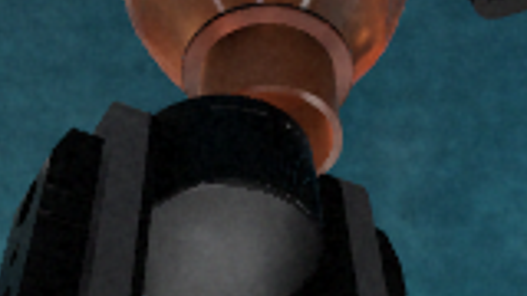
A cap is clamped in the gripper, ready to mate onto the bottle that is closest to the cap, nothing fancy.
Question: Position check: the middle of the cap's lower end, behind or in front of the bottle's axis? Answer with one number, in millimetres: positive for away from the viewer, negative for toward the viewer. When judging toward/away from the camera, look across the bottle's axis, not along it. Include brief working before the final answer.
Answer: Leading end at [219, 164], bottle at [268, 141]
Gap along the axis ≈ 8.5 mm
Pushed straight on, it lands at [221, 126]
Its miss has a component of 14.3 px toward the viewer
Scale that way ≈ 4.34 px/mm
Offset = 14.3 / 4.34 = 3.3 mm
Final answer: -3.3

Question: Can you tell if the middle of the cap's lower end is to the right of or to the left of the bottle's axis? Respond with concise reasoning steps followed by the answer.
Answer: Leading end at [219, 164], bottle at [268, 141]
Gap along the axis ≈ 8.5 mm
Pushed straight on, it lands at [221, 126]
Its miss has a component of 47.9 px to the left
Scale that way ≈ 5.92 px/mm
Offset = 47.9 / 5.92 = 8.1 mm
Final answer: Left

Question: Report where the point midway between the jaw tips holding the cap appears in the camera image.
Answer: [215, 212]

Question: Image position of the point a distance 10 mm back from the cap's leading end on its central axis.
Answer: [221, 215]

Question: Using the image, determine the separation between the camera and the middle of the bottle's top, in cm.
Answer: 15.0 cm

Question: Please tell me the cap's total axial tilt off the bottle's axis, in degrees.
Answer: 4°
